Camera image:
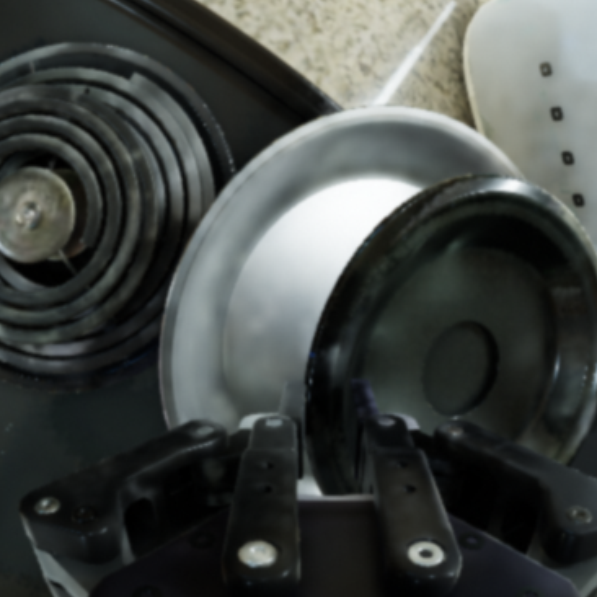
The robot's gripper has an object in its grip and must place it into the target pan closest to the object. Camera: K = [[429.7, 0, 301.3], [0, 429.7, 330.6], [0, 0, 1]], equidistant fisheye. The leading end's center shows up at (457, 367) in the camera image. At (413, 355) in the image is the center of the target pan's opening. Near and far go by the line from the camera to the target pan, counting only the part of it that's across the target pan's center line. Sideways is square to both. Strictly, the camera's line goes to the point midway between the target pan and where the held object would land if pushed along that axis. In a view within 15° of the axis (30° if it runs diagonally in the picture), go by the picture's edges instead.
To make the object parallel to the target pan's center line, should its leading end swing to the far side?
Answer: No
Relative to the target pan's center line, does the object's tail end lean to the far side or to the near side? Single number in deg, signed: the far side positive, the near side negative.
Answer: -6.1
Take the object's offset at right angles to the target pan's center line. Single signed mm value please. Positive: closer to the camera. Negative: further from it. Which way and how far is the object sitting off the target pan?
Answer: 18
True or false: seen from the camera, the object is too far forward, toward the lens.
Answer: True
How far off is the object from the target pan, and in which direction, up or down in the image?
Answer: 4 mm up
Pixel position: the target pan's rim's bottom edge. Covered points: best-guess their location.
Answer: (314, 548)
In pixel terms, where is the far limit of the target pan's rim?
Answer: (529, 409)
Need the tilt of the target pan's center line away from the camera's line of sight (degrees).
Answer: 40.5°
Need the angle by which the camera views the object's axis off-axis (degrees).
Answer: 40.4°
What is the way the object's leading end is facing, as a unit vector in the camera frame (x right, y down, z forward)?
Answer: [-0.27, -0.20, 0.94]
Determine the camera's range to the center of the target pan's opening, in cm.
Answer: 28.1 cm
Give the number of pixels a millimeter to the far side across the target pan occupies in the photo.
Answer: 1.2
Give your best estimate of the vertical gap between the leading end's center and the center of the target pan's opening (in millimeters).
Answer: 57 mm
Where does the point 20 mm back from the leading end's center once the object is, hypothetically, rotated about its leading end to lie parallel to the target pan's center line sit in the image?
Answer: (483, 380)
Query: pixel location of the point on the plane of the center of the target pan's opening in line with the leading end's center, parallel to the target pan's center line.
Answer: (396, 340)
